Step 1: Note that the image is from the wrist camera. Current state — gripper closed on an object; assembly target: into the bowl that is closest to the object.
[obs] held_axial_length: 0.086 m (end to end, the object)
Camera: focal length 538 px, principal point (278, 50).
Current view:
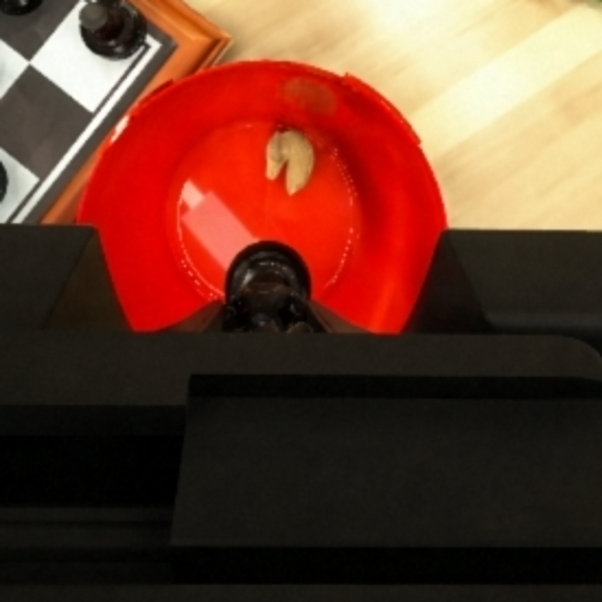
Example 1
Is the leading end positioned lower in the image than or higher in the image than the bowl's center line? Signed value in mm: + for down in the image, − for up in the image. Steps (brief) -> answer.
Leading end at (267, 286), bowl at (263, 246)
Gap along the axis ≈ 3.4 mm
Pushed straight in, it lands at (267, 283)
Its miss has a component of 36.4 px down in the image
Scale that way ≈ 2.91 px/mm
Offset = 36.4 / 2.91 = 12.5 mm
Answer: 12.5
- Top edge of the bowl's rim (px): (264, 62)
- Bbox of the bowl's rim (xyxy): [77, 63, 445, 449]
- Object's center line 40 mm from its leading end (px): (269, 325)
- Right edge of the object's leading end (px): (311, 285)
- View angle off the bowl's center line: 12°
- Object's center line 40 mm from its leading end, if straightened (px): (269, 327)
